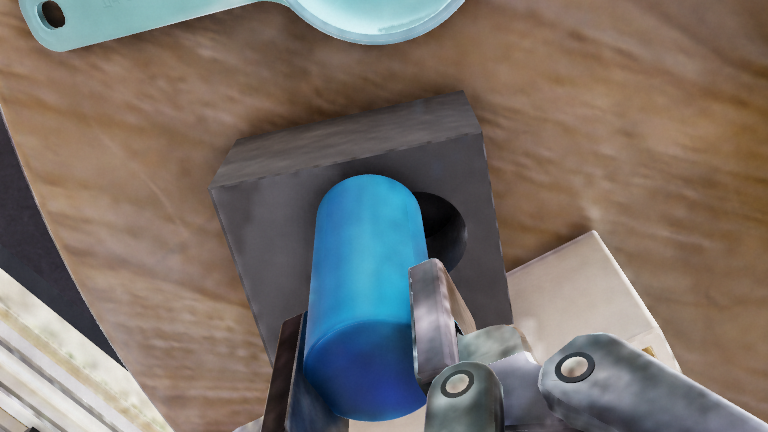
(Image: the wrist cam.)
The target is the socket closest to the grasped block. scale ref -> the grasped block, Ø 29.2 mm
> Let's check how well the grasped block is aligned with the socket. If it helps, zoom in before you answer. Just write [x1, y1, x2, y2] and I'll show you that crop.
[200, 42, 590, 432]
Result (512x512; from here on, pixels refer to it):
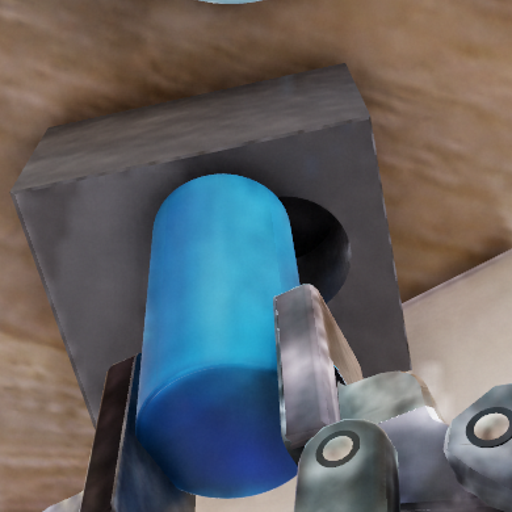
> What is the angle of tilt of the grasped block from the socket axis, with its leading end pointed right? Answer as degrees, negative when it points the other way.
-1.3
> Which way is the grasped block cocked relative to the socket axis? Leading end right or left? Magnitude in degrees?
1.3° left
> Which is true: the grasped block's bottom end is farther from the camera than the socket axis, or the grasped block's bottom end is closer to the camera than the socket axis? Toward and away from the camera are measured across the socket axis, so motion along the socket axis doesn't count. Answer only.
Closer
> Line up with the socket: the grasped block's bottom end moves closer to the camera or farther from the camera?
Farther
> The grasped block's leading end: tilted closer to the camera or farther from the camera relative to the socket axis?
Closer
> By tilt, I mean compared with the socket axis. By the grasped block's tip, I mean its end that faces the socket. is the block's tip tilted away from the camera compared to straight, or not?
no
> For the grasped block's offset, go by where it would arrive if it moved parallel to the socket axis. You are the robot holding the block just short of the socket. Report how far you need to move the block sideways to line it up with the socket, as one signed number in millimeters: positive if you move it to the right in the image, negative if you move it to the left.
+12.8 mm
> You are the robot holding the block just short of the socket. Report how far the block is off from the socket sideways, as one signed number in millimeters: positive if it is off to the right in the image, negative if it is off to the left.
-12.8 mm
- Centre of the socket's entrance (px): [282, 259]
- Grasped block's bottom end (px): [221, 233]
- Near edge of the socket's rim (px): [280, 196]
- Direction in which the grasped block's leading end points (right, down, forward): [-0.04, -0.52, 0.85]
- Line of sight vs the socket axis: 27.0°
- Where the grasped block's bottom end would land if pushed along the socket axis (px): [221, 229]
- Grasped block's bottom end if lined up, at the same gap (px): [283, 263]
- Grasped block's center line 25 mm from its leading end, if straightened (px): [220, 289]
